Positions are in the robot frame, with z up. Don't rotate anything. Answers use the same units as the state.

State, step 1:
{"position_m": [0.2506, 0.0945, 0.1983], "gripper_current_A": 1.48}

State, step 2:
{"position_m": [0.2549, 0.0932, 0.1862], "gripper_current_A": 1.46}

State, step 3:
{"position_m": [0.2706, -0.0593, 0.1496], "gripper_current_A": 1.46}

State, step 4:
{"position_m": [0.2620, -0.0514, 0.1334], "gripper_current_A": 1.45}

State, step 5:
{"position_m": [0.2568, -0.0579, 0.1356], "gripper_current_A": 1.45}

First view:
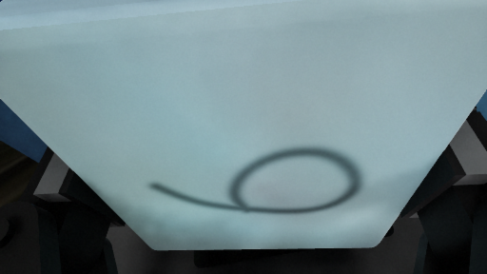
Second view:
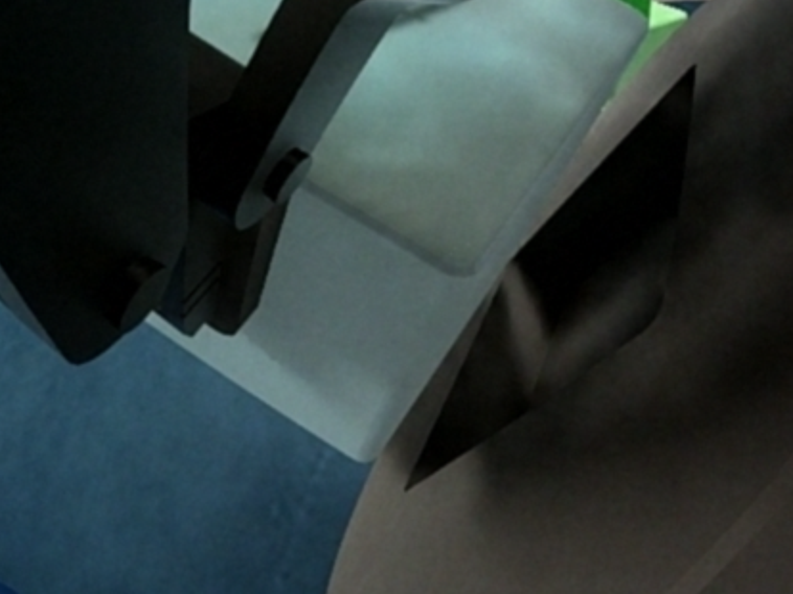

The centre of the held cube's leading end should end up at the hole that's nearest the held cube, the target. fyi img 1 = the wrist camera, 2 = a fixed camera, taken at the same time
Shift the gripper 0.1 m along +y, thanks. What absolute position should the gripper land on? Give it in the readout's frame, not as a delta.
[0.2568, 0.0421, 0.1356]
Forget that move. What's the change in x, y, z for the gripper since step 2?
[0.0019, -0.1511, -0.0506]
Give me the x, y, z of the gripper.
[0.2568, -0.0579, 0.1356]
